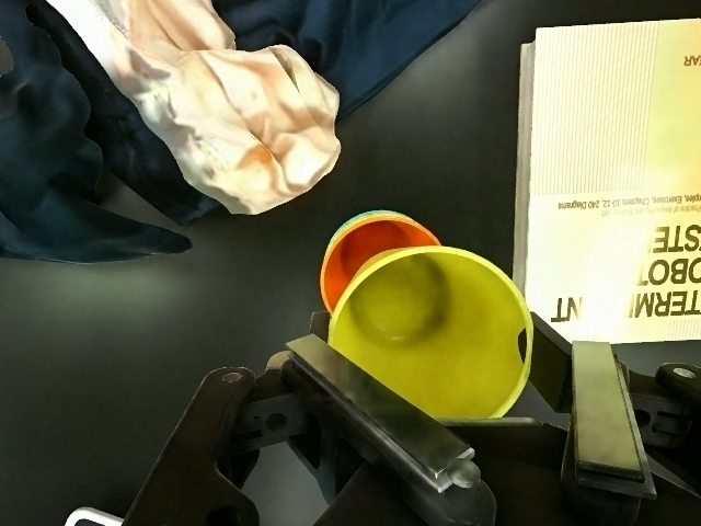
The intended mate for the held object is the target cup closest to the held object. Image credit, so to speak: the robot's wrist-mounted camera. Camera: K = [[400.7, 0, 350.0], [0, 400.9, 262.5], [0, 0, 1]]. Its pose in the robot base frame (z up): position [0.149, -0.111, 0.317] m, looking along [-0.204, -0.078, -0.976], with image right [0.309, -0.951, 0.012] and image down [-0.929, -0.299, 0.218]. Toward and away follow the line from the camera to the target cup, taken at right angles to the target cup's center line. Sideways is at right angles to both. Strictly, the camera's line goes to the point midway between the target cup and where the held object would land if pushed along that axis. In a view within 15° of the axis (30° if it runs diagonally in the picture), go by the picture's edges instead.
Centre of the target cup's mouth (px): (386, 282)
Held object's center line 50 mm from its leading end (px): (414, 323)
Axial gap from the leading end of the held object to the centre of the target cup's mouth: 7.7 mm
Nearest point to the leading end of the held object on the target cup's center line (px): (387, 286)
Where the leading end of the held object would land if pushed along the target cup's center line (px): (396, 292)
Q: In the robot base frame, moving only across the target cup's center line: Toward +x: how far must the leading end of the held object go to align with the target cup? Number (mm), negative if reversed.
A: 4.2
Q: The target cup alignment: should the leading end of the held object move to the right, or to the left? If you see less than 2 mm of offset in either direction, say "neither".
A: Left
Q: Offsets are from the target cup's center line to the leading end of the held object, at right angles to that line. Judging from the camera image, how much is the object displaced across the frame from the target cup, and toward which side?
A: 3.5 mm toward the right
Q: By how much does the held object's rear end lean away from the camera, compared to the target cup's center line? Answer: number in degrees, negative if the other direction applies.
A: -3
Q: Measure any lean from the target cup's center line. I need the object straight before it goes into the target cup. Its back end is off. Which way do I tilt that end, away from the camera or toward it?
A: Away from the camera.
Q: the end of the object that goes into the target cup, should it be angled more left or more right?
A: right
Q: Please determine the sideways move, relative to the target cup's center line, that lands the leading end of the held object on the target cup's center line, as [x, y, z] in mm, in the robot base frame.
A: [4.2, 8.1, 0.0]
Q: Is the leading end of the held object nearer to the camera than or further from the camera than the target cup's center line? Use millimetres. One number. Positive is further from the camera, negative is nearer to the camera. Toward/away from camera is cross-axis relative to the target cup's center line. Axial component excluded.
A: 8.4
